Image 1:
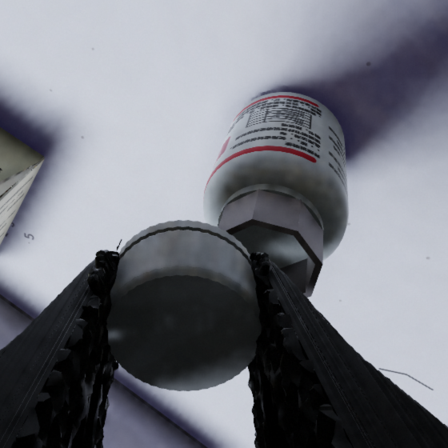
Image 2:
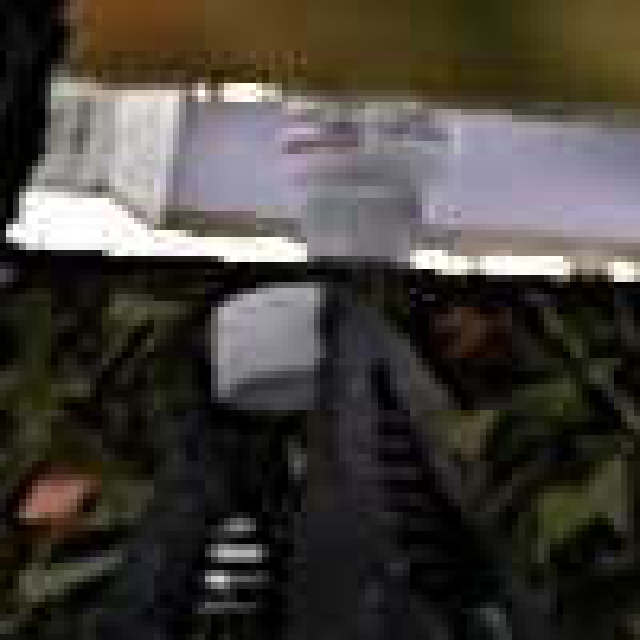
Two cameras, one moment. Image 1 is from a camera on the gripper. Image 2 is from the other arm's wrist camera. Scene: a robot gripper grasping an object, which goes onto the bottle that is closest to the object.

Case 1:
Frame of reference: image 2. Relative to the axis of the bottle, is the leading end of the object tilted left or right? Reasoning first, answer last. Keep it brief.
Leading end at [291, 310]
10 mm back along its center line: [291, 361]
If it were straight, that would be at [284, 363]
The difference has a component of 7.1 px right
At about 5.03 px/mm, that's 7.1 / 5.03 = 1.4 mm
Its rear end leans asin(1.4 / 10) = 8° that way, so its leading end points left
Answer: left
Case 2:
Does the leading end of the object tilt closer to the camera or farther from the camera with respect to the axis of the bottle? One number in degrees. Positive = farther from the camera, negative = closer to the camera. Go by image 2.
13
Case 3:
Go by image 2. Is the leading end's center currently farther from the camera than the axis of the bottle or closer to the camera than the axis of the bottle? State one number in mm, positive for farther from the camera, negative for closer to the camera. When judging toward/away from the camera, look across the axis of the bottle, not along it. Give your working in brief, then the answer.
Image 2: leading end at [291, 310], bottle at [357, 263]
Image 1: leading end at [184, 279], bottle at [263, 265]
Let g be the gap along the axis, d the offset away from image 2's camera, and s the offset to the right in image 2
s ≈ -12.3 mm
In image 2 it looks 9.6 mm out along the axis: 0.99 g + 0.11 d = 9.6
In image 1 it looks -15.4 mm across the axis (right is positive): -0.57 d + 0.82 s = -15.4
Solving: g = 8.7 mm, d = 9.3 mm
Answer: 9.3
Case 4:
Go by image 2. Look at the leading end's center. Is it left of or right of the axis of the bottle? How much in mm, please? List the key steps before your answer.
Leading end at [291, 310], bottle at [357, 263]
Gap along the axis ≈ 8.7 mm
Pushed straight on, it lands at [296, 265]
Its miss has a component of 60.7 px left
Scale that way ≈ 4.94 px/mm
Offset = 60.7 / 4.94 = 12.3 mm
Answer: left, 12.3 mm
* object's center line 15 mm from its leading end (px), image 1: [182, 335]
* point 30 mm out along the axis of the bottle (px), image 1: [242, 391]
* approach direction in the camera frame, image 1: [0.27, -0.45, 0.85]
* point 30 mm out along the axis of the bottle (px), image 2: [339, 426]
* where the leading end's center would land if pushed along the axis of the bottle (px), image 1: [194, 252]
